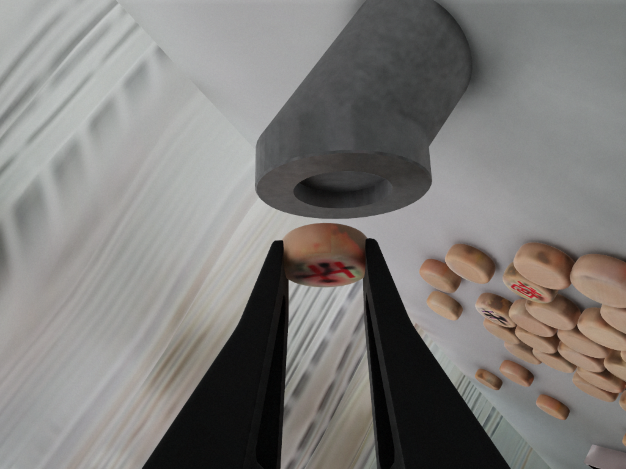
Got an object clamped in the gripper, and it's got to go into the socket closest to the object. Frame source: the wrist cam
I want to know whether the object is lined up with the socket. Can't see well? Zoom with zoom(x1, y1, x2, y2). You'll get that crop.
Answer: zoom(220, 100, 440, 320)
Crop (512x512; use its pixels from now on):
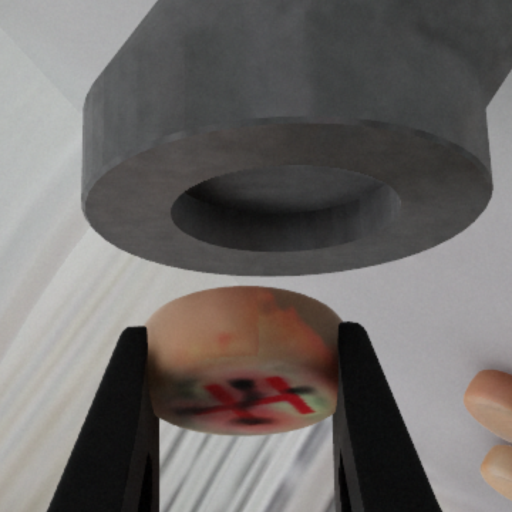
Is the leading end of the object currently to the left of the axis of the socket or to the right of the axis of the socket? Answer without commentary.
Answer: left
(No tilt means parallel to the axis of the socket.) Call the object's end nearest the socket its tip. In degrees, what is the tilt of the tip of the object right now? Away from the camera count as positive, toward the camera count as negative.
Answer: +10°
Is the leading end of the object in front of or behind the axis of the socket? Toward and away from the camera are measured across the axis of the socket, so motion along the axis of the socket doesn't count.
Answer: in front
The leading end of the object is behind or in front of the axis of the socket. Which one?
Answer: in front
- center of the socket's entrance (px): [285, 212]
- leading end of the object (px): [243, 328]
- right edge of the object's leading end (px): [346, 326]
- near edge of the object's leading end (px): [239, 279]
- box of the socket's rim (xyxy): [171, 165, 400, 251]
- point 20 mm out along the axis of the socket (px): [290, 356]
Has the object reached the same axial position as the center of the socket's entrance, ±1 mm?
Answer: no
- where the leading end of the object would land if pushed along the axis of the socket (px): [240, 204]
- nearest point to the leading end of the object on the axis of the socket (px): [289, 334]
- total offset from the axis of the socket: 6.9 mm
